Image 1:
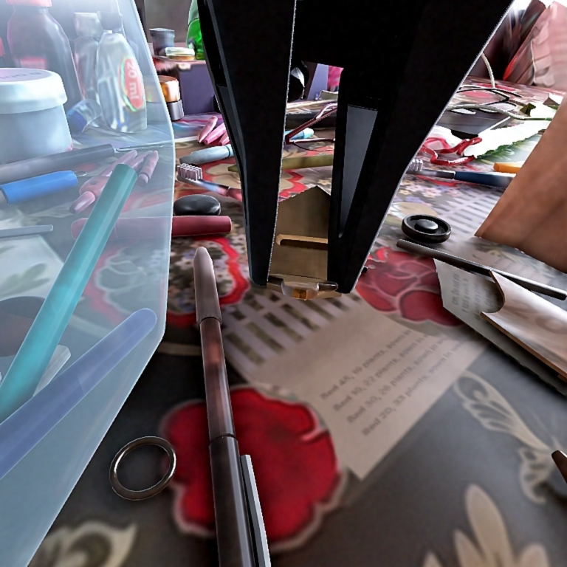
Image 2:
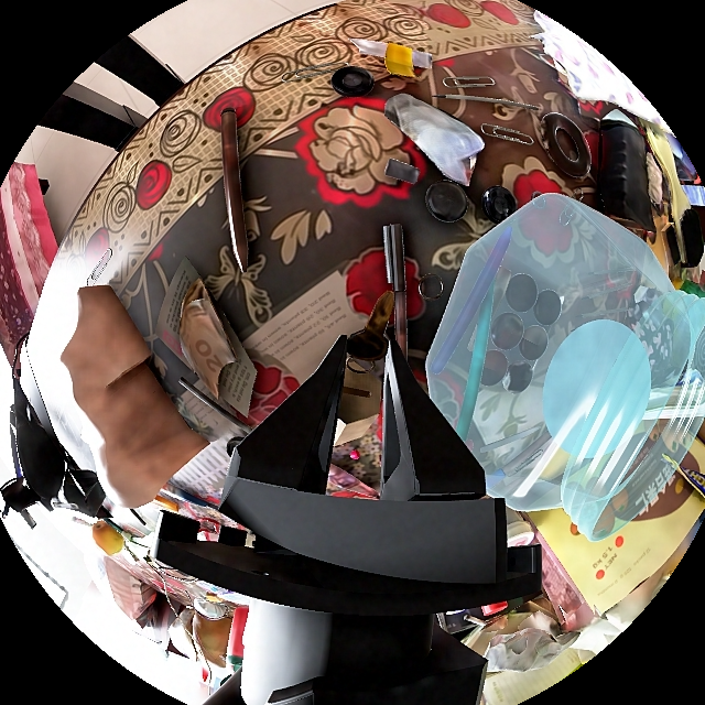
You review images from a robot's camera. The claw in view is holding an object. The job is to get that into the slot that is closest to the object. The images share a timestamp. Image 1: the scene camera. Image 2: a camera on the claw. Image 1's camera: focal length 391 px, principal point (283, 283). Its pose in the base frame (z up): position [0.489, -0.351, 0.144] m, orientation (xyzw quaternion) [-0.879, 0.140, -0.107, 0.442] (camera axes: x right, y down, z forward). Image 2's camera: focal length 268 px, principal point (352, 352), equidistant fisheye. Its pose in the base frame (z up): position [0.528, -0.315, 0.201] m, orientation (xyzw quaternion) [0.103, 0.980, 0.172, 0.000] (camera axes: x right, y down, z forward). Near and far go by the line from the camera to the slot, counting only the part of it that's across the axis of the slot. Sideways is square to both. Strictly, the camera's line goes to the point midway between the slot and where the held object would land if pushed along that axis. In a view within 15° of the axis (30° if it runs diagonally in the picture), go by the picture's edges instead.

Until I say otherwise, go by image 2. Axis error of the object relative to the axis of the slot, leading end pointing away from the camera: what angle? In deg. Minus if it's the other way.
-1

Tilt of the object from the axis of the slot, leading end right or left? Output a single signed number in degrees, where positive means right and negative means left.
+1

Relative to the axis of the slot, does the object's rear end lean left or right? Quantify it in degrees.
left, 1°

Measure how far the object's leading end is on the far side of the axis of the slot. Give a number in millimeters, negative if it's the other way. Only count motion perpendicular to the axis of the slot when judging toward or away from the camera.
+11.7

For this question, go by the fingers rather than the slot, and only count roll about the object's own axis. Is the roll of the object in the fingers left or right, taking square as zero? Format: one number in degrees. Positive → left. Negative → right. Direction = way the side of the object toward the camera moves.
+1
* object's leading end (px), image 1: (300, 277)
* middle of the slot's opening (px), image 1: (310, 243)
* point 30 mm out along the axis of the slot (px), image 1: (313, 235)
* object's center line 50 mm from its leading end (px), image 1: (299, 291)
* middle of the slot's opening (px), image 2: (350, 390)
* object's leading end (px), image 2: (356, 372)
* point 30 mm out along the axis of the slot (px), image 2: (366, 356)
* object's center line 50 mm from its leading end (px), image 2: (386, 302)
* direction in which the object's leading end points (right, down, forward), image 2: [-0.22, 0.60, 0.77]
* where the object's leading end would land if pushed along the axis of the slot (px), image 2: (356, 372)
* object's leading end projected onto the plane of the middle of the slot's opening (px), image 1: (300, 277)

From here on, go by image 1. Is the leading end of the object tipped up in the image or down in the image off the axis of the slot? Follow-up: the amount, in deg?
up, 1°
